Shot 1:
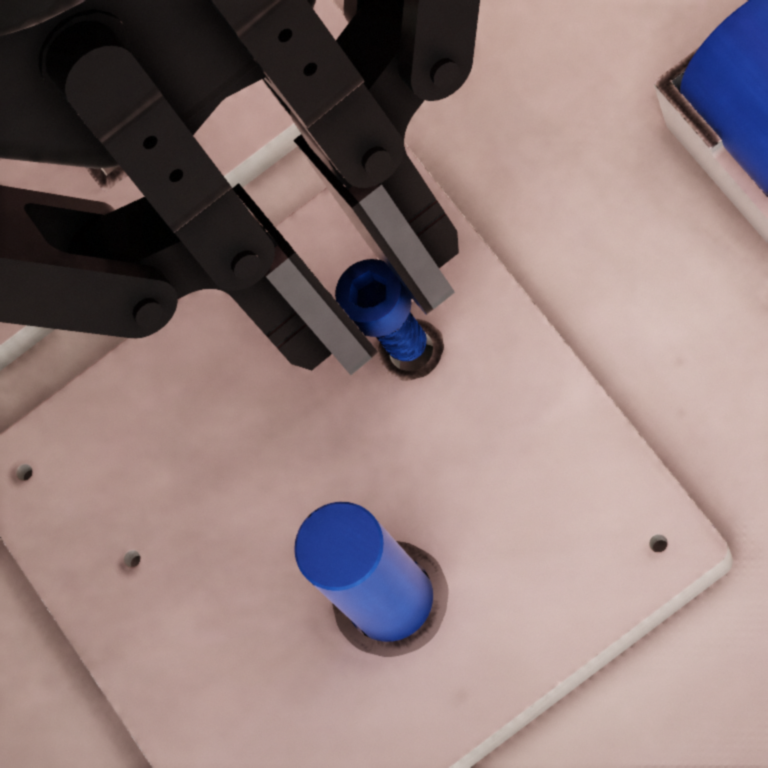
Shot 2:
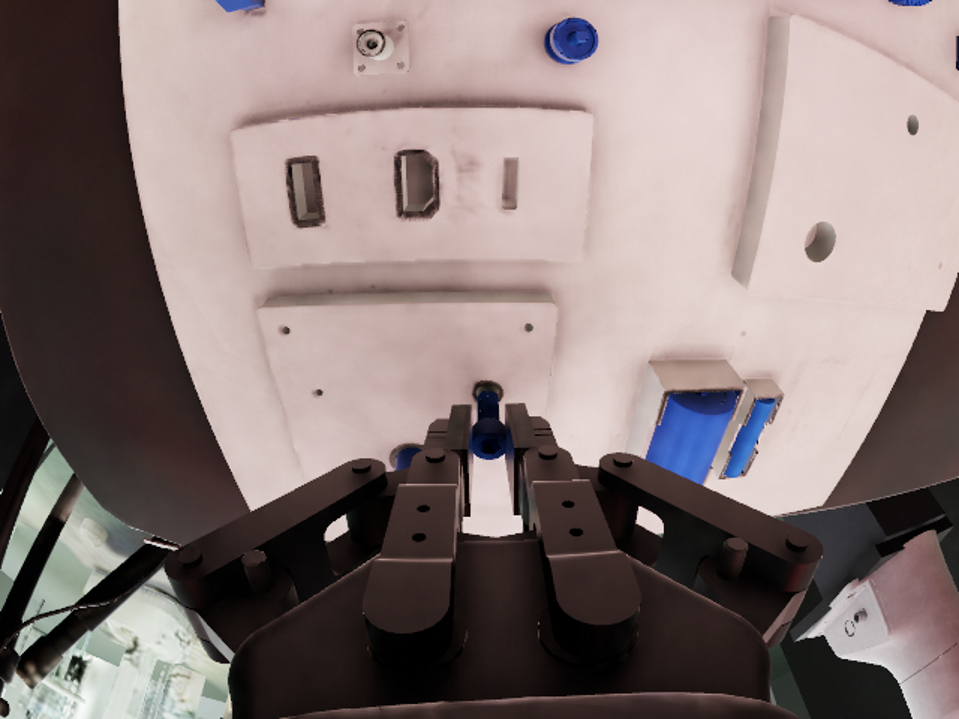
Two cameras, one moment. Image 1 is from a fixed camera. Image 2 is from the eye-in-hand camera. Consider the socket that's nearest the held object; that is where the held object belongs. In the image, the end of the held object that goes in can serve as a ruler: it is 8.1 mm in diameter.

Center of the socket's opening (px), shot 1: [410, 349]
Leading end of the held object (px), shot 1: [406, 342]
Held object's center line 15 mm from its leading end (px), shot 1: [386, 315]
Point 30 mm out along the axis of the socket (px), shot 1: [375, 297]
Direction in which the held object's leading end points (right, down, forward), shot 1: [0.26, 0.32, 0.91]
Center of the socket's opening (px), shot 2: [487, 393]
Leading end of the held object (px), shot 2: [487, 398]
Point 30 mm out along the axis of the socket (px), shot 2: [490, 446]
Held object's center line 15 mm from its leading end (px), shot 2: [488, 422]
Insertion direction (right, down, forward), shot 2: [-0.02, -0.55, 0.84]
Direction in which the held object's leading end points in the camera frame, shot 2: [-0.01, -0.51, 0.86]
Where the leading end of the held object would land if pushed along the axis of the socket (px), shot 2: [487, 392]
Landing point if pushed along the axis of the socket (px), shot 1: [410, 348]
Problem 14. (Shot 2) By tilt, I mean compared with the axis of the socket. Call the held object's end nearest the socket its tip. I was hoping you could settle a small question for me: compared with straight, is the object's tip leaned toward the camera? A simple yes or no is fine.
No
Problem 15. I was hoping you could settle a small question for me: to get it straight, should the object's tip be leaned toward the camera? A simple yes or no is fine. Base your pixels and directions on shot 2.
Yes
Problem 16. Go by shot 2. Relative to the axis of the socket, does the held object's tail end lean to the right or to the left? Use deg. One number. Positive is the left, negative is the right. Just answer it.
1
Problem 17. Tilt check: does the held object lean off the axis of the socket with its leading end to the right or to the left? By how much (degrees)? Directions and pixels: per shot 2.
1° right
